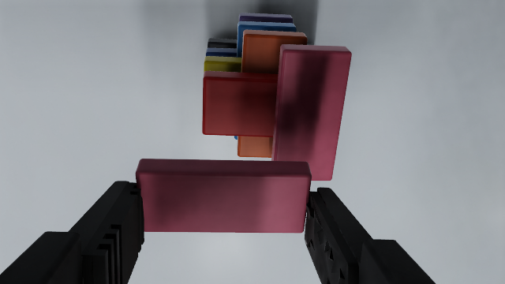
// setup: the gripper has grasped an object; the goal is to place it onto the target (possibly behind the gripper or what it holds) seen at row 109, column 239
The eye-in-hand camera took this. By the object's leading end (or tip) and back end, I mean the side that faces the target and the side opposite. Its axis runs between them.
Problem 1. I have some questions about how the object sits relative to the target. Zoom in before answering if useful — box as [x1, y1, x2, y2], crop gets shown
[80, 24, 340, 284]
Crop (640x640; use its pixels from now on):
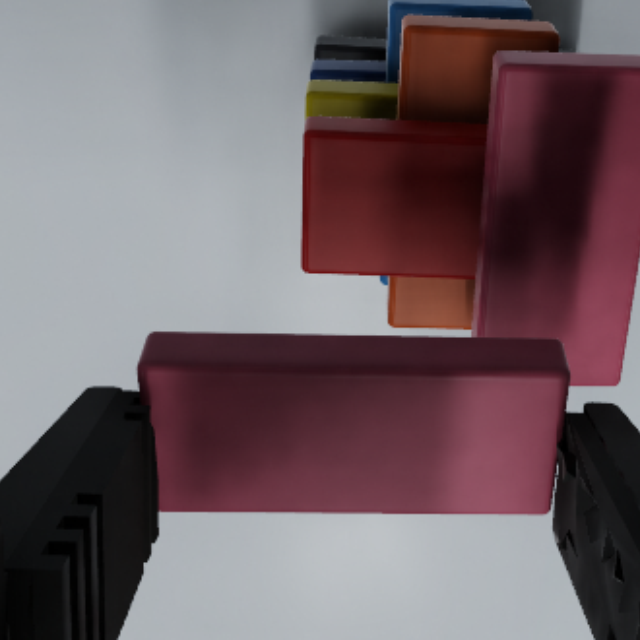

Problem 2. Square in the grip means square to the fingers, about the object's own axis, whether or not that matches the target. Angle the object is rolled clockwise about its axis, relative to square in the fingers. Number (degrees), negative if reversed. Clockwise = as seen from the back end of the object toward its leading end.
-1

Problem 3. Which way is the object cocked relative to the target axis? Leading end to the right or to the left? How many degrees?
Right, 1°

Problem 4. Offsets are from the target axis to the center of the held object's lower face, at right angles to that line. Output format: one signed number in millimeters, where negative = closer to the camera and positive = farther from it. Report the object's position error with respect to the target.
11.2

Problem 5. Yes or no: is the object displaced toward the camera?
No

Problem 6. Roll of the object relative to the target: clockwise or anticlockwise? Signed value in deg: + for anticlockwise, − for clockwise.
2

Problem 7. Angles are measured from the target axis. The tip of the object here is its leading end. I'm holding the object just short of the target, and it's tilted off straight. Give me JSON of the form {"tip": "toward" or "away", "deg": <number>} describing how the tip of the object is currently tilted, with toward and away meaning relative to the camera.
{"tip": "toward", "deg": 4}

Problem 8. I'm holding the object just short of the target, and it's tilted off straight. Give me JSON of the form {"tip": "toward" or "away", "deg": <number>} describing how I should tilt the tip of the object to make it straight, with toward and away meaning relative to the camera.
{"tip": "away", "deg": 4}

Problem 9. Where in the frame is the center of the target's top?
(392, 209)

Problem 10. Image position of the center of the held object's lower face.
(356, 406)

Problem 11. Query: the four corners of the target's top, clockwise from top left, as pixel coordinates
(301, 129), (491, 139), (475, 283), (298, 276)

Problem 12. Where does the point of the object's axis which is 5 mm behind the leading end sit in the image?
(355, 435)

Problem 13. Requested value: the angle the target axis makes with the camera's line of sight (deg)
24°

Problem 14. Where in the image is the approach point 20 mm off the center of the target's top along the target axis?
(397, 284)

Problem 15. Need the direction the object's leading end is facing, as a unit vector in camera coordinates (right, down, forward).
[-0.04, -0.53, 0.85]

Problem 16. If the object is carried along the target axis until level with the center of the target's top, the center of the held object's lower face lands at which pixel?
(355, 289)

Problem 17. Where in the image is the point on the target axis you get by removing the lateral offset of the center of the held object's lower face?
(400, 314)
